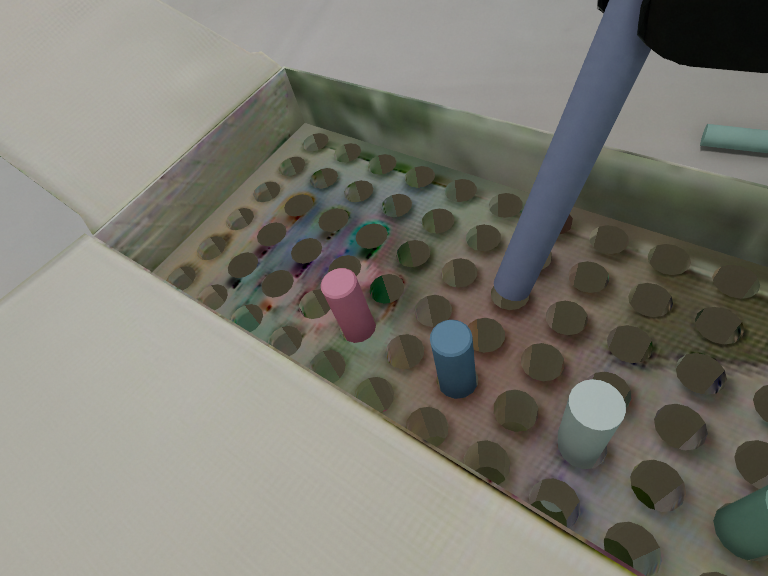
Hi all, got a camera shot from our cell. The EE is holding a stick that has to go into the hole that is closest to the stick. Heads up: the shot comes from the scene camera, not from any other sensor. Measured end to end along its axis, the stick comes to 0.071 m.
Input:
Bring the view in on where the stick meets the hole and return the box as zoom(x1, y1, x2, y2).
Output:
zoom(400, 160, 580, 340)
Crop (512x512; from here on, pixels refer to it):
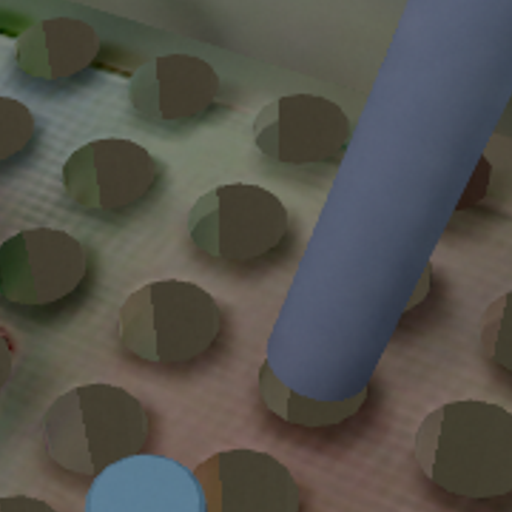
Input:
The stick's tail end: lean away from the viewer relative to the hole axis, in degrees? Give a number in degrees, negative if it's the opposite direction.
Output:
+8
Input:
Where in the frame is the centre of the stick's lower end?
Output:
(318, 360)
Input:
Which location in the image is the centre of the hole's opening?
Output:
(313, 380)
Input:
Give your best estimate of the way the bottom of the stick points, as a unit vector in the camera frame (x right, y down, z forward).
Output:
[-0.09, 0.64, 0.76]
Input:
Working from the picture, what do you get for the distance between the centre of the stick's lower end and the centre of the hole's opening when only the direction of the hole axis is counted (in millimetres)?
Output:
2.4 mm
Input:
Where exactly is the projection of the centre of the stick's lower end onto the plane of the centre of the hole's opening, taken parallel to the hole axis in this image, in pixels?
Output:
(317, 376)
